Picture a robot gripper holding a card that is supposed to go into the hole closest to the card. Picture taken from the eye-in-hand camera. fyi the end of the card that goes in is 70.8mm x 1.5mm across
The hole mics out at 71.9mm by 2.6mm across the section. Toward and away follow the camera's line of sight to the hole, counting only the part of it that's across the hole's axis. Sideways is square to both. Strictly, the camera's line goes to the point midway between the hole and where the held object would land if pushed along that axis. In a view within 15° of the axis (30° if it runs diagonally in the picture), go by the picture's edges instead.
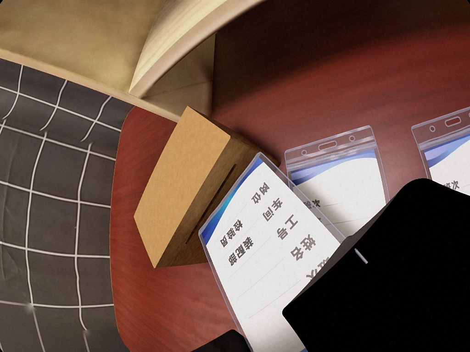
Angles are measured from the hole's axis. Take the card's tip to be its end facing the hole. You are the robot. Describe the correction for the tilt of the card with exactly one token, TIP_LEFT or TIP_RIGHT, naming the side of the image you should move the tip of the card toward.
TIP_LEFT
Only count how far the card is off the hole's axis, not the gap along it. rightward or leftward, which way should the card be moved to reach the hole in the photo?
leftward
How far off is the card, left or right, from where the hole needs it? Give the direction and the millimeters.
14.1 mm right
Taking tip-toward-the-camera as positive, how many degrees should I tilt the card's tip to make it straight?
9 degrees
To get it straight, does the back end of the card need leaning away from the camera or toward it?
Away from the camera
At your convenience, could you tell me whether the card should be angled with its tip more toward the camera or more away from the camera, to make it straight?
Toward
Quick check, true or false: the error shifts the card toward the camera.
True
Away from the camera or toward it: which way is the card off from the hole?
toward
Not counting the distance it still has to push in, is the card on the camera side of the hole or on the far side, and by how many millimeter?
On the camera side, 8.5 mm.
